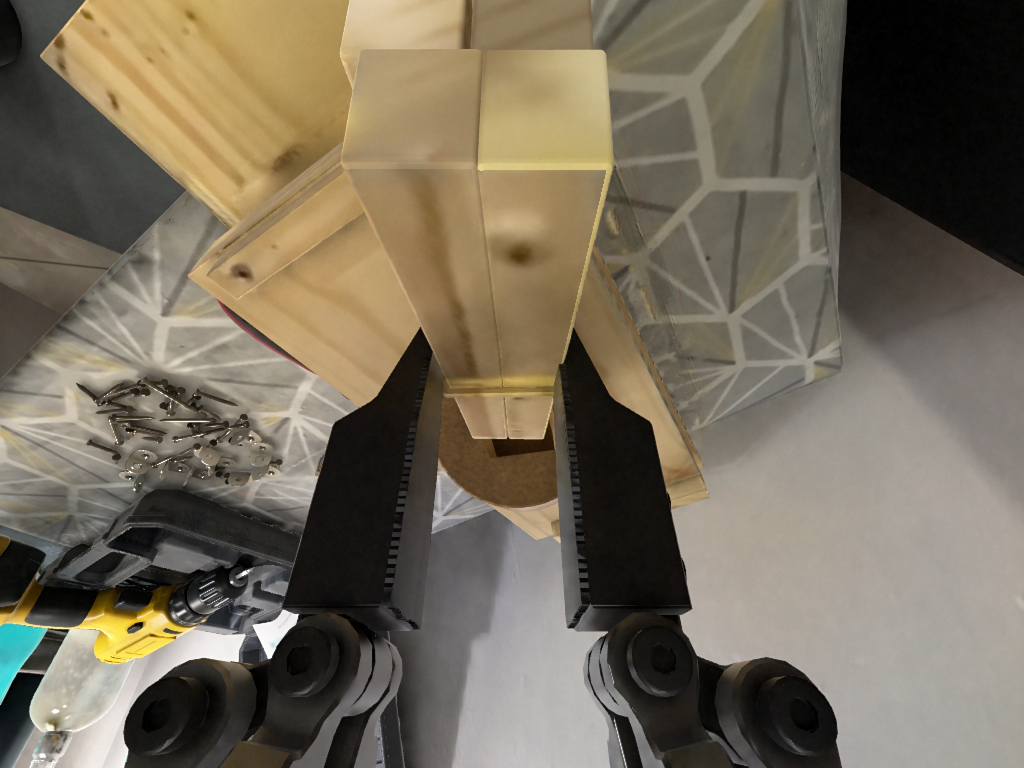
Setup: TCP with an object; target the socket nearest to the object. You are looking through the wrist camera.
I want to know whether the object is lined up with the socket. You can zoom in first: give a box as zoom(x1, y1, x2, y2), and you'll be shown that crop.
zoom(350, 180, 670, 500)
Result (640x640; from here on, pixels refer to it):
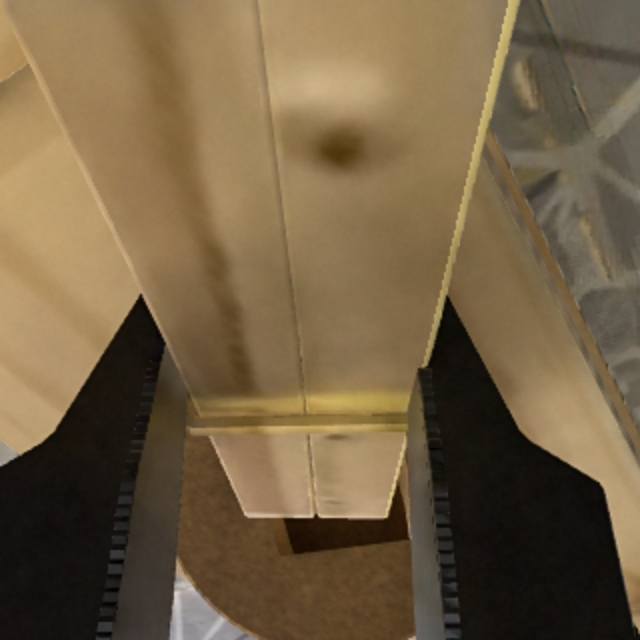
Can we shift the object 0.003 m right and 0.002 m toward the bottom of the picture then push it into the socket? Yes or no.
No. Swing the object's tail end 4° left, pivoting on its leading end. Turn it 7° counterclockwise, as seen from its tail end. Then make that move, and guide it straight in.
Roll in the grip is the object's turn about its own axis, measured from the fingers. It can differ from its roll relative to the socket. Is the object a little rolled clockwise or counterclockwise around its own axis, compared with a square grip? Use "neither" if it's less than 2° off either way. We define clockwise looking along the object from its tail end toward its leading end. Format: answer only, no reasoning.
neither
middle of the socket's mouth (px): (332, 473)
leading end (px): (310, 442)
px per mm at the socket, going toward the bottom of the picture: 5.3
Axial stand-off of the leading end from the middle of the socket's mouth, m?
Unclear when looking along the axis: about 0.009 to 0.026 m. A look from the side would settle it.
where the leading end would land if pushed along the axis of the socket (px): (318, 465)
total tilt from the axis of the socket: 4°
